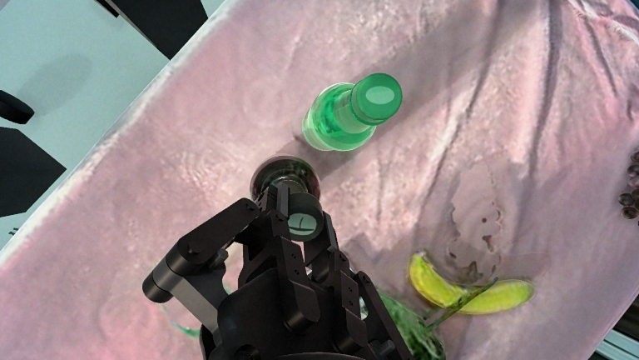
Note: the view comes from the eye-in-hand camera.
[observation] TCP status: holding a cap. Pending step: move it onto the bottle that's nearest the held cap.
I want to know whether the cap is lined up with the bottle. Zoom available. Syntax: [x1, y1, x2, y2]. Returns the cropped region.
[240, 160, 340, 260]
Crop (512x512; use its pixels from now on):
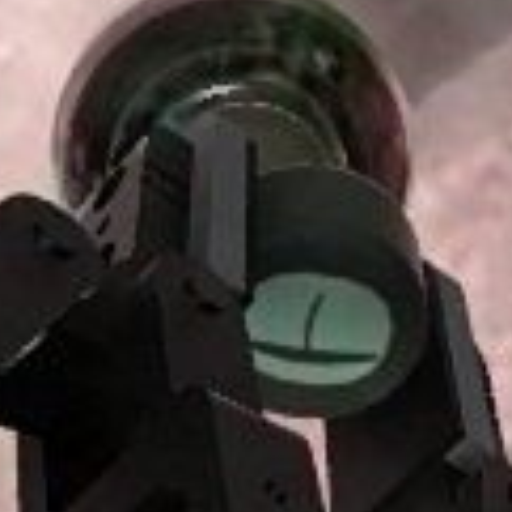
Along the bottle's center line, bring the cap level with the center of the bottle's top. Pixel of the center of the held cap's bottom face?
(289, 226)
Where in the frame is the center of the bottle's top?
(250, 196)
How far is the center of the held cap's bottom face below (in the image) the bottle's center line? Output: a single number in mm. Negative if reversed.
5
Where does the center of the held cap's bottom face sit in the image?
(308, 257)
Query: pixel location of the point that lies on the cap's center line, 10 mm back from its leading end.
(310, 304)
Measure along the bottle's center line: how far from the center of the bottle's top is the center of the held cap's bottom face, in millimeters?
Unclear from nearly end-on: about 10 to 36 mm. A side view would help.
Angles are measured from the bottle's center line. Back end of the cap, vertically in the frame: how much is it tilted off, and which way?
27°, down
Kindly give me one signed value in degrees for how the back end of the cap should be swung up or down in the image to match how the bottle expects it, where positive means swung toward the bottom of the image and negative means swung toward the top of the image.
-27°
